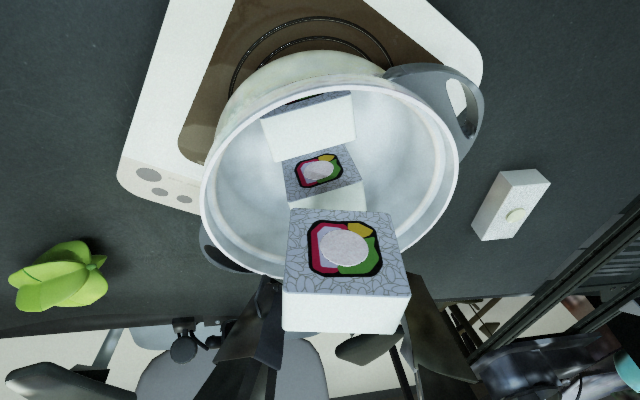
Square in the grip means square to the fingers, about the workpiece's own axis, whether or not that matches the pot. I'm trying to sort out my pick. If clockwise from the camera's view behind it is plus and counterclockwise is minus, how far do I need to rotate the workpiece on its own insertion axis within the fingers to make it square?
-16°

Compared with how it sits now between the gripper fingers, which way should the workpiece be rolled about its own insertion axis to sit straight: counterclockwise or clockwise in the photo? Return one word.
counterclockwise

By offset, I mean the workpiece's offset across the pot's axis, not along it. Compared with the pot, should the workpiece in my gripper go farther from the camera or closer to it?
It should go farther from the camera.

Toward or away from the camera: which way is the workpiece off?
Toward the camera

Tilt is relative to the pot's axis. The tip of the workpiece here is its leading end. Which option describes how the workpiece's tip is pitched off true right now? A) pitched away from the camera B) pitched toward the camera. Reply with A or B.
A

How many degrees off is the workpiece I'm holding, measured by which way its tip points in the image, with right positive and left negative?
8°

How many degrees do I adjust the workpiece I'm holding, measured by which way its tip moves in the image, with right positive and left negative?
-8°

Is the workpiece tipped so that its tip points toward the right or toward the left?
Its tip points toward the right.

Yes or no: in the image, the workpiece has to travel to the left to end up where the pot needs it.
No
